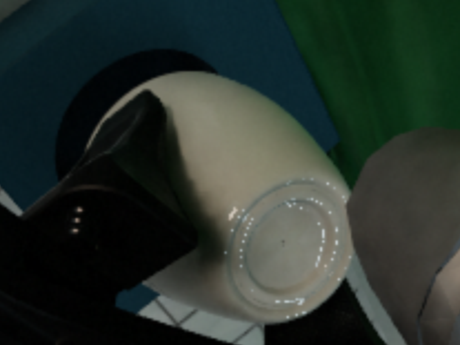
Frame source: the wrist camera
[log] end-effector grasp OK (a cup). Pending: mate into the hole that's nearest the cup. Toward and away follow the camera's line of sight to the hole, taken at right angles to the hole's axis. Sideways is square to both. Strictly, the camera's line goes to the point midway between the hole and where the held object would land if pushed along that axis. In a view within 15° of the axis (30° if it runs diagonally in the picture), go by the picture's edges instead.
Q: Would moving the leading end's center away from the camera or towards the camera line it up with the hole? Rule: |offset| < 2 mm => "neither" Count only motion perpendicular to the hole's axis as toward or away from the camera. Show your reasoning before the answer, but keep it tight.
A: Leading end at (183, 175), hole at (151, 145)
Gap along the axis ≈ 24.0 mm
Pushed straight in, it lands at (156, 150)
Its miss has a component of 7.0 px away from the camera
Scale that way ≈ 2.17 px/mm
Offset = 7.0 / 2.17 = 3.2 mm
So: Towards
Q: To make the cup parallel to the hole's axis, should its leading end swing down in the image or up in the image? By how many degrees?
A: 4° up
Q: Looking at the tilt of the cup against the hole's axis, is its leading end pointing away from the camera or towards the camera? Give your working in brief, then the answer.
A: Leading end at (183, 175)
50 mm back along its center line: (246, 218)
If it were straight, that would be at (258, 243)
The difference has a component of 23.0 px towards the camera
At about 2.44 px/mm, that's 23.0 / 2.44 = 9.4 mm
Its back end leans asin(9.4 / 50) = 11° that way, so its leading end points away from the camera
So: Away
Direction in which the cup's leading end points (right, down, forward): [-0.44, -0.09, 0.89]
